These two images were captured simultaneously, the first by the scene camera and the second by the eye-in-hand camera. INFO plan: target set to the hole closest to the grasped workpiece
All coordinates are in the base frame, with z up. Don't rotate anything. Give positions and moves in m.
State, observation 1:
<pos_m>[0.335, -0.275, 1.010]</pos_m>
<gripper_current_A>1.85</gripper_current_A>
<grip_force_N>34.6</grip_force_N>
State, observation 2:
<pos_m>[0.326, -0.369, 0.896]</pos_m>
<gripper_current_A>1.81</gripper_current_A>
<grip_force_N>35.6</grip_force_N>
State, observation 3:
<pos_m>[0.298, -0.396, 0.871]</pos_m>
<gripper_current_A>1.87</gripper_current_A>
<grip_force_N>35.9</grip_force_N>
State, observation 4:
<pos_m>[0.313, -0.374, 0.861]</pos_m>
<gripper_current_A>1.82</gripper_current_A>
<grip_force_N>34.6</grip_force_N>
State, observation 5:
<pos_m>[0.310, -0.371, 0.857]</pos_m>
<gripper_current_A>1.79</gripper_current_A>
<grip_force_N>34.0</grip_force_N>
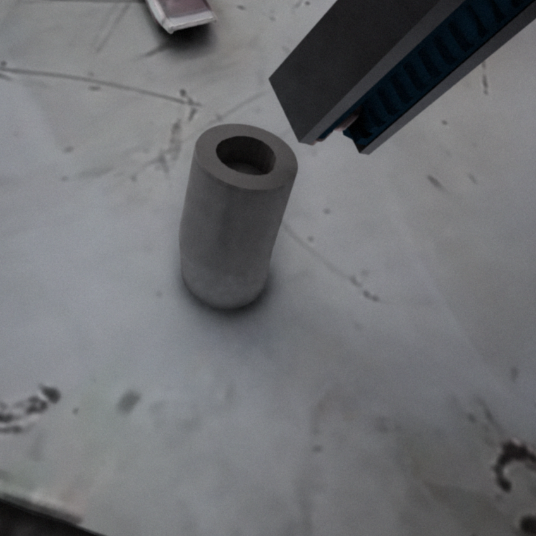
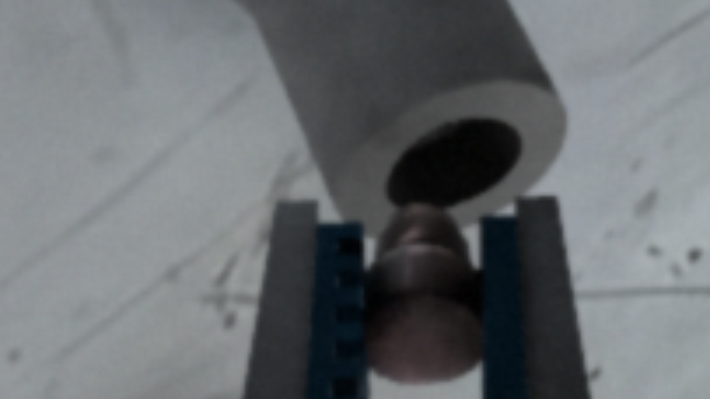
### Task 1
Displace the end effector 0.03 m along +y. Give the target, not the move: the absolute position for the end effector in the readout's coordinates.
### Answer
[0.310, -0.341, 0.857]

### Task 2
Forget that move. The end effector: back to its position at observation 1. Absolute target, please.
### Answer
[0.335, -0.275, 1.010]
